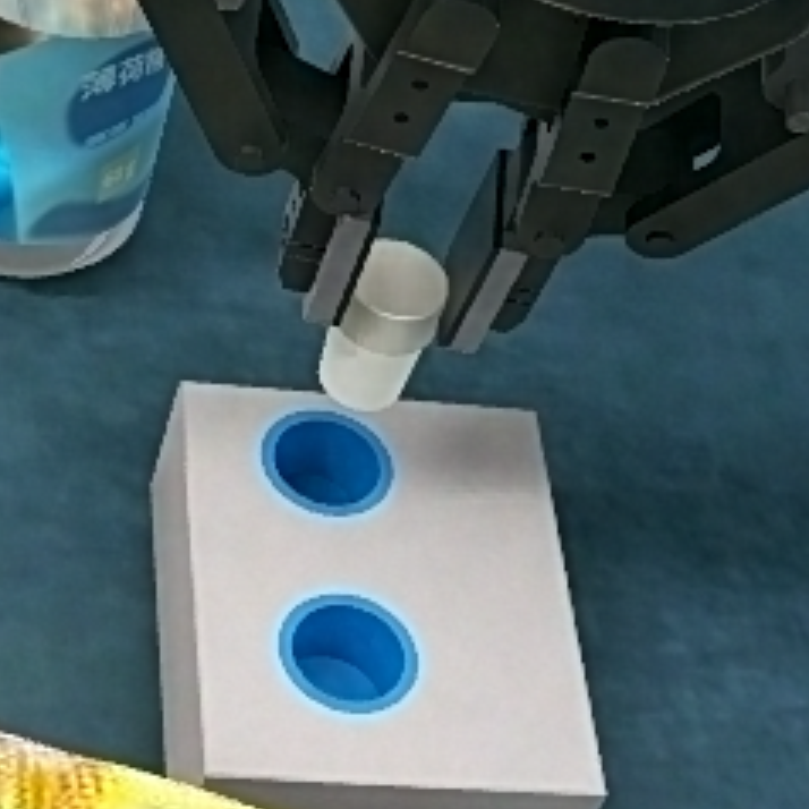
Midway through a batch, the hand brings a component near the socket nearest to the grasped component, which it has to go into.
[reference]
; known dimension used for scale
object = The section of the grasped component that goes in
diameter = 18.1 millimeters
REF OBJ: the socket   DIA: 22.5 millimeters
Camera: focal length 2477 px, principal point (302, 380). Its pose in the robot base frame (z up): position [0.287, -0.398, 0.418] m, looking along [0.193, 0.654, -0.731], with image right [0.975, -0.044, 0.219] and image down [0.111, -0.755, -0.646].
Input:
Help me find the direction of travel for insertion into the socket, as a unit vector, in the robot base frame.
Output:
[0.00, 0.00, -1.00]

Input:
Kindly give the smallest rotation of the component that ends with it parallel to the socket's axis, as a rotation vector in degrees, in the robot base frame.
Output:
[0, 0, 0]

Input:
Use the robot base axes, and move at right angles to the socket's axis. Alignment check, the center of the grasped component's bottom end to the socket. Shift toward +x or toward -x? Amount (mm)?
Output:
+x, 0.6 mm

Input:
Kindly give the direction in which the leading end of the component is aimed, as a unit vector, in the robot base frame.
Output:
[-0.01, 0.00, -1.00]

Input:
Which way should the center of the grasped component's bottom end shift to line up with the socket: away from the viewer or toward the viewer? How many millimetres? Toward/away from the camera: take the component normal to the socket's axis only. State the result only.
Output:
Away, 3.3 mm

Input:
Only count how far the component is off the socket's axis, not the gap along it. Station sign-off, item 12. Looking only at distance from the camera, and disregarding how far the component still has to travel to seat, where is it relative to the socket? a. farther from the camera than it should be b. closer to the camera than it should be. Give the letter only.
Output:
b

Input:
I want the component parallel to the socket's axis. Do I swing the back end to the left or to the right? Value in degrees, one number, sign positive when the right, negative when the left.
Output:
0

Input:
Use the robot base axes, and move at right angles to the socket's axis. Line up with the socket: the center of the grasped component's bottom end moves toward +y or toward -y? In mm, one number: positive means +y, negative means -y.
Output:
3.2
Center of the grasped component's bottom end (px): (358, 380)
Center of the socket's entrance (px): (327, 462)
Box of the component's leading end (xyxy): [317, 349, 399, 413]
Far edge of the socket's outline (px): (341, 424)
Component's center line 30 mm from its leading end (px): (397, 277)
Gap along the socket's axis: 29.6 mm
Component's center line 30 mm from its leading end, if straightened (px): (396, 277)
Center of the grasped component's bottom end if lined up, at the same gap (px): (361, 368)
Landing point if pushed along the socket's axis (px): (325, 474)
